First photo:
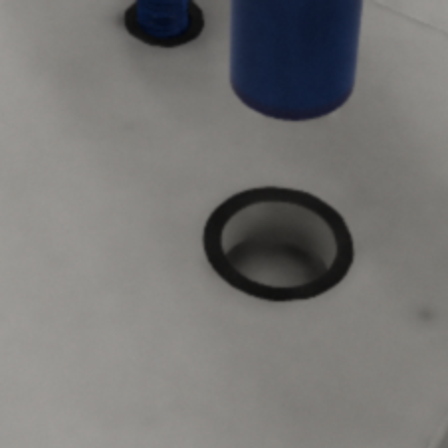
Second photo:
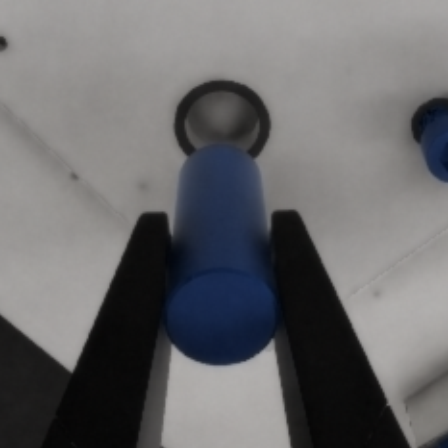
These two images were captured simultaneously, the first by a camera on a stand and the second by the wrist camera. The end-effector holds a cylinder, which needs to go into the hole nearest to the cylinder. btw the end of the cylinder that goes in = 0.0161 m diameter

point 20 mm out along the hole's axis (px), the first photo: [293, 144]

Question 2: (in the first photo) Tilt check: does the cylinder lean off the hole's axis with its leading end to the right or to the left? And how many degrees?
right, 4°

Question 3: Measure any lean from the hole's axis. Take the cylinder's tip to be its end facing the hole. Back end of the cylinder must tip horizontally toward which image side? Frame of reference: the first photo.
Right
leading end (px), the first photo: [292, 79]
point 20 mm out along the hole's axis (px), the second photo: [221, 163]
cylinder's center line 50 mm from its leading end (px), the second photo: [224, 318]
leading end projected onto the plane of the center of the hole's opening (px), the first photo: [269, 245]

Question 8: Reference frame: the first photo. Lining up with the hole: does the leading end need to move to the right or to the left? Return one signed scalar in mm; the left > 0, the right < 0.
-1.3

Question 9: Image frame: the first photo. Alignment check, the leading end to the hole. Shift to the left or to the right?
right
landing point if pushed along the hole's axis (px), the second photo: [221, 120]
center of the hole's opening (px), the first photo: [279, 242]
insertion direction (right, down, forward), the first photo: [-0.11, 0.60, 0.79]
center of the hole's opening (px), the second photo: [222, 126]
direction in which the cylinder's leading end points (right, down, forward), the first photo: [-0.05, 0.60, 0.80]

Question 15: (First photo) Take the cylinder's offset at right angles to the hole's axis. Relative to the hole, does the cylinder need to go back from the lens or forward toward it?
Back from the lens, 0.8 mm.

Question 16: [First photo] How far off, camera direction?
0.8 mm too close to the camera.
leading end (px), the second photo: [220, 182]
